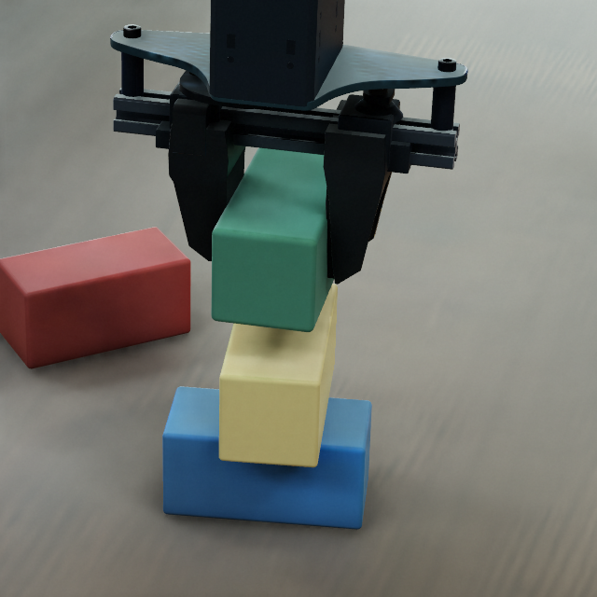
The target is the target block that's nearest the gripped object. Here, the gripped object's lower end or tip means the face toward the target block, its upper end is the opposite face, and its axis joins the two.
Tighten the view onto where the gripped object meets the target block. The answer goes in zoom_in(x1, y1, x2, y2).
zoom_in(130, 120, 430, 420)
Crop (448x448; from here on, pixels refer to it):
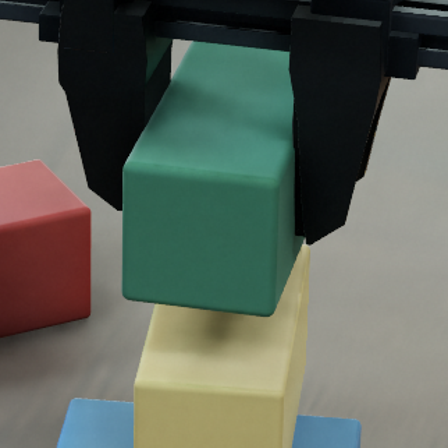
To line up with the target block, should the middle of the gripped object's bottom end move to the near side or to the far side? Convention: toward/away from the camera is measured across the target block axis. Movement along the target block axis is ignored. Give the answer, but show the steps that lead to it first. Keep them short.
Lower end at (228, 240), target block at (225, 309)
Gap along the axis ≈ 12.7 mm
Pushed straight on, it lands at (227, 296)
Its miss has a component of 13.8 px to the far side
Scale that way ≈ 2.43 px/mm
Offset = 13.8 / 2.43 = 5.7 mm
=> near side
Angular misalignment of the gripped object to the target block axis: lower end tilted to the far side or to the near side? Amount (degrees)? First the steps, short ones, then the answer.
If it were straight, the gripped object would be seen about 62° from end-on
It's seen about 63° from end-on
Its upper end leans 63 - 62 = 1° to the far side, so its lower end points to the near side
=> near side, 1°
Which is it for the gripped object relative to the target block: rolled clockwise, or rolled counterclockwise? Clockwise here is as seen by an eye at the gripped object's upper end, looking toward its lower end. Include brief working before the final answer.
Across its lower end, its midline runs from (155, 231) to (302, 249)
Matched to the target block, that would run from (154, 235) to (303, 245)
So it's rolled about 6° clockwise
=> clockwise
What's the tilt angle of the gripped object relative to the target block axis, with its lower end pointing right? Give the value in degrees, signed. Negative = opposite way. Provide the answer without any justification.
0
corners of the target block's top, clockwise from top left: (170, 232), (312, 242), (285, 394), (131, 383)
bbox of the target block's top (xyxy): [131, 232, 312, 394]
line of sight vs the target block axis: 61°
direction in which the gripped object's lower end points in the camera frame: [-0.03, 0.88, 0.47]
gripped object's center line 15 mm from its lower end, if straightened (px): (230, 173)
